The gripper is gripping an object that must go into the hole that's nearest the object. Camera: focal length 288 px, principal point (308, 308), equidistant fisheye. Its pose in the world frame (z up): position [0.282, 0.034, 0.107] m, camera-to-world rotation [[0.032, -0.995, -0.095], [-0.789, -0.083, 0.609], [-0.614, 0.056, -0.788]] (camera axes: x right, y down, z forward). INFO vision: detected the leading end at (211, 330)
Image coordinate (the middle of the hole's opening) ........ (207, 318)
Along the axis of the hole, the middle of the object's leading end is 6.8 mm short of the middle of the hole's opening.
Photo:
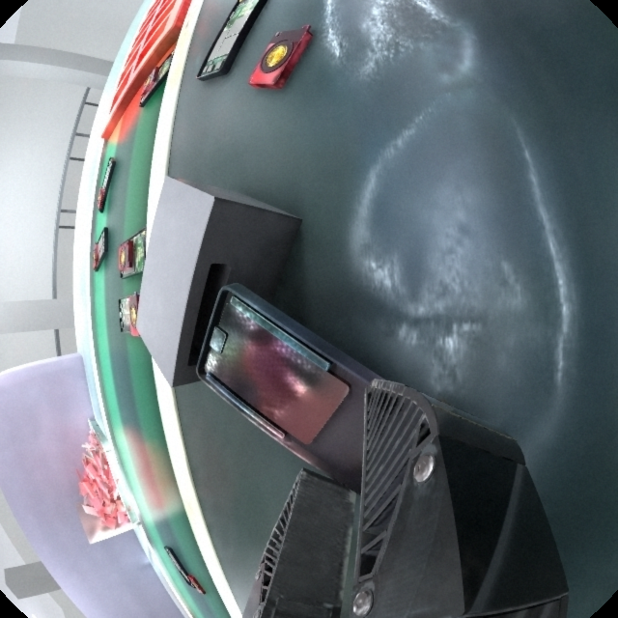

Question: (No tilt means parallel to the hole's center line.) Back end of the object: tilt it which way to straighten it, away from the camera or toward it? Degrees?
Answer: Toward the camera, 16°
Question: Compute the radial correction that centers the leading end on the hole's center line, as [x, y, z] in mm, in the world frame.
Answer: [1.4, -0.7, -1.1]
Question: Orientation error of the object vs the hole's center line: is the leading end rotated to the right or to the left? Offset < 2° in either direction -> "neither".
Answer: left
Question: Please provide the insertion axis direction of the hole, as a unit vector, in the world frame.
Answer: [0.42, 0.91, 0.00]
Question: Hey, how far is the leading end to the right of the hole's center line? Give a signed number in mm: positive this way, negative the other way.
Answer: -1.9
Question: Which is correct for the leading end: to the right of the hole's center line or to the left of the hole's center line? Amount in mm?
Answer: 1.9 mm left
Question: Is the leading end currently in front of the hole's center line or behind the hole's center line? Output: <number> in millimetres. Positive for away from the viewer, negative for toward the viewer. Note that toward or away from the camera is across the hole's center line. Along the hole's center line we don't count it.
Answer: 0.2
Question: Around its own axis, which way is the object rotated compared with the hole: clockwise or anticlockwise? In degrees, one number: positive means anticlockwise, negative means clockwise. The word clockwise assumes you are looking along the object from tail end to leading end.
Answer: 2
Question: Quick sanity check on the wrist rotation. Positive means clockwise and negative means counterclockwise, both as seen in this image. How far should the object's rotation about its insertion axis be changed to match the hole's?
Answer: 2°
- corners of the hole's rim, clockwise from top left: (211, 263), (232, 264), (205, 362), (187, 366)
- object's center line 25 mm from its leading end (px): (255, 364)
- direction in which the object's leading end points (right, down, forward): [-0.81, -0.53, 0.24]
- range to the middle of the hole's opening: 13.1 cm
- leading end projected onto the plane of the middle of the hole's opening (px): (204, 321)
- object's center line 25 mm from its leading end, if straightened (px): (244, 365)
